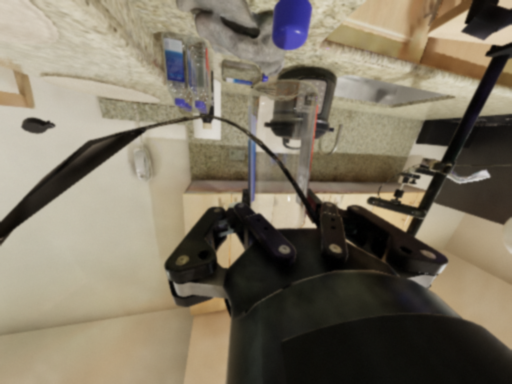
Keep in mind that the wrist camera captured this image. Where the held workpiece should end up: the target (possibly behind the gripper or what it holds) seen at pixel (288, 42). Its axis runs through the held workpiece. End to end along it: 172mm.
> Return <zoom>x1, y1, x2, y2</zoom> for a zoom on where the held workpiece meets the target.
<zoom>170, 0, 390, 220</zoom>
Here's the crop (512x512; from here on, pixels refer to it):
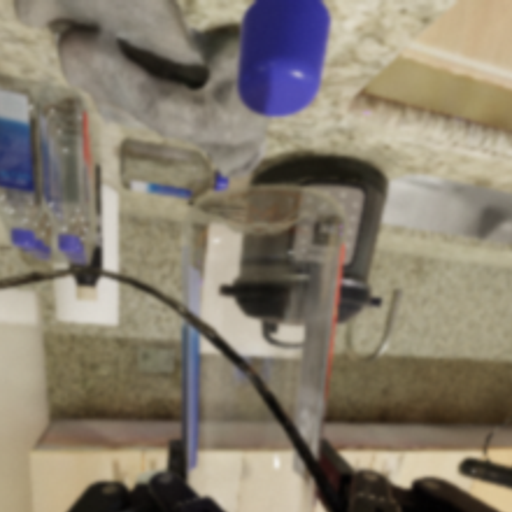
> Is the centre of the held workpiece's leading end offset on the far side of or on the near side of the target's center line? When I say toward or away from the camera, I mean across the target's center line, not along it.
near side
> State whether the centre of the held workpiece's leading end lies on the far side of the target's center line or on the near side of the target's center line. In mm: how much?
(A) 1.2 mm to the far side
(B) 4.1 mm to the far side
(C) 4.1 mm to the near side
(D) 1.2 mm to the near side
C
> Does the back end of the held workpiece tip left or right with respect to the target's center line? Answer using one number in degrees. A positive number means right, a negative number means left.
4
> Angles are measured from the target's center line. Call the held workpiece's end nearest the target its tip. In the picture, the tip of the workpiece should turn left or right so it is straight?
right
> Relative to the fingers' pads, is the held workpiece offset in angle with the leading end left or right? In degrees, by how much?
0°
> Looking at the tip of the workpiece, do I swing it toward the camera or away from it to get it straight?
Toward
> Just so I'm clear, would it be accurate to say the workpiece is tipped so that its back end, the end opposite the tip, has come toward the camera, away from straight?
Yes
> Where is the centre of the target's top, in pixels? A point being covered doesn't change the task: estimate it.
(276, 99)
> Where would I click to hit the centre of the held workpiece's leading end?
(260, 209)
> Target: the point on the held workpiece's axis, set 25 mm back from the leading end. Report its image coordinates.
(257, 277)
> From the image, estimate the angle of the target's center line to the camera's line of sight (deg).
65°
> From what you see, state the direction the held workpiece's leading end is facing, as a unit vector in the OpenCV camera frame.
[0.01, -0.96, -0.28]
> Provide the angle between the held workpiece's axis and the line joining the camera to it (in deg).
72°
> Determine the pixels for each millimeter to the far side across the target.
1.6
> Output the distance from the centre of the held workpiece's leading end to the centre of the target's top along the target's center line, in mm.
36.2 mm
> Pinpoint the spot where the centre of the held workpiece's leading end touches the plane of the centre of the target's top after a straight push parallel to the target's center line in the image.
(274, 93)
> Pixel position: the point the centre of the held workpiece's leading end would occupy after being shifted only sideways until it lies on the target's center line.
(263, 212)
